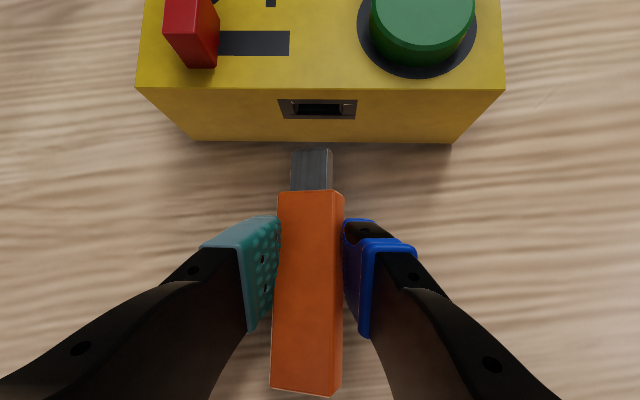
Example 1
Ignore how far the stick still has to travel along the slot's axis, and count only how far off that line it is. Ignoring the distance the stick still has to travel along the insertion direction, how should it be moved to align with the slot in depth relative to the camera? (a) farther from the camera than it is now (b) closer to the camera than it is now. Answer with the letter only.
b

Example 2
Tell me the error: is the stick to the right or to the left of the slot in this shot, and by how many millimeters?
To the left, 1.6 millimeters

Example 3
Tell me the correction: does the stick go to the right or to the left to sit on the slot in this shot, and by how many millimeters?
To the right, 1.6 millimeters

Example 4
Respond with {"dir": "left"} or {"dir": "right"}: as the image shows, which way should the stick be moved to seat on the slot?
{"dir": "right"}
